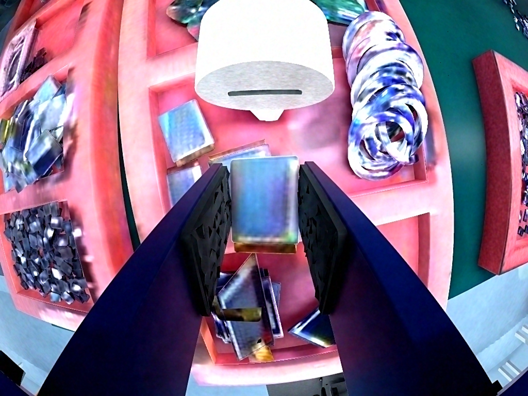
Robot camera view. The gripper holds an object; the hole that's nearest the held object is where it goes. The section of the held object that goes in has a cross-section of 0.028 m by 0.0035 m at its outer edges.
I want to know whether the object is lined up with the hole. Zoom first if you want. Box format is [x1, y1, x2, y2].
[140, 60, 380, 300]
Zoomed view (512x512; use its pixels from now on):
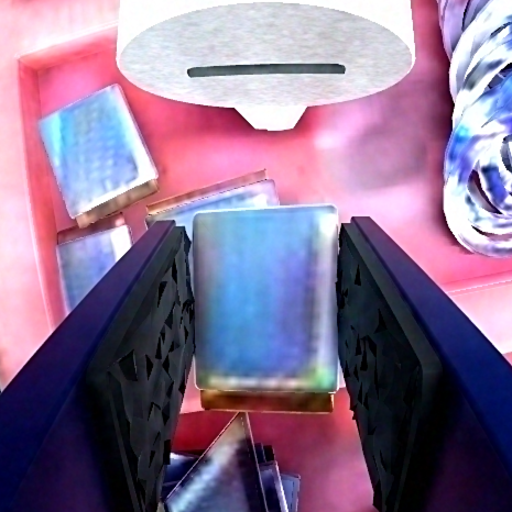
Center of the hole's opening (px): [265, 69]
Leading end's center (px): [265, 204]
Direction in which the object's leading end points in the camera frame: [-0.01, -1.00, -0.09]
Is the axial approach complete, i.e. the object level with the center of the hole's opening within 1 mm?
No
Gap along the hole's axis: 25.8 mm
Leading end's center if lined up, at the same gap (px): [267, 202]
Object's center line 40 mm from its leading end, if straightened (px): [267, 410]
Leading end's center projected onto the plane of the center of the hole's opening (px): [264, 74]
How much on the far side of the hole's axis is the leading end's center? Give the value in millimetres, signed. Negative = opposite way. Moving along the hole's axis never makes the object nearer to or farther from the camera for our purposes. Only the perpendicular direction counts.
+2.9
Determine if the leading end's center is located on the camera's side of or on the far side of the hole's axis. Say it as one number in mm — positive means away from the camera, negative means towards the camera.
+2.9
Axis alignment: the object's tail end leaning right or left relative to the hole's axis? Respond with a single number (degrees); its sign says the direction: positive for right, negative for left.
0
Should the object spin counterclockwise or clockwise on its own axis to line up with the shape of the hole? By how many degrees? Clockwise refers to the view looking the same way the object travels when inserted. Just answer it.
Counterclockwise, 1°
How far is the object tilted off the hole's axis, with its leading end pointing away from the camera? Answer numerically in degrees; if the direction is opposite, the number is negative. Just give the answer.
0
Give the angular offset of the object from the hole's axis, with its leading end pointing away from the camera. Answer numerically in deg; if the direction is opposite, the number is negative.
0
